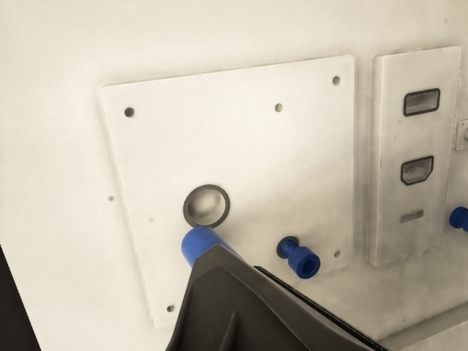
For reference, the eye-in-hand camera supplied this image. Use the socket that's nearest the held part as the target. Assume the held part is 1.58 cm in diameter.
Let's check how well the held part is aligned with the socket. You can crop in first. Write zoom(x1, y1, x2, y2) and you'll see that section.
zoom(120, 160, 260, 300)
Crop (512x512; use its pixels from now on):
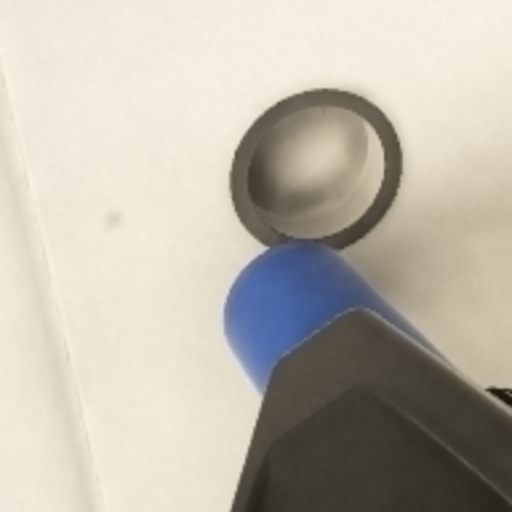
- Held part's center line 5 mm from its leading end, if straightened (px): (304, 330)
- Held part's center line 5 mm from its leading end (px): (306, 326)
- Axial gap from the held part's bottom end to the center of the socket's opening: 1.38 cm
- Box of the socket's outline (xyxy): [247, 106, 386, 240]
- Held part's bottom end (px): (292, 309)
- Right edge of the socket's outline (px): (386, 164)
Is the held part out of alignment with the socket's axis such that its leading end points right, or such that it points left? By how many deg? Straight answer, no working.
Left, 3.4°
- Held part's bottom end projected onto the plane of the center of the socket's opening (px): (263, 255)
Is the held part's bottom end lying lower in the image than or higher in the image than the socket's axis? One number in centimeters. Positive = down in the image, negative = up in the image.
0.94
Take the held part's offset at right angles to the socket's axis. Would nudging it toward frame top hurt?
No
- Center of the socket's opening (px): (318, 174)
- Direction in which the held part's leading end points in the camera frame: [-0.39, -0.19, 0.90]
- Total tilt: 6.0°
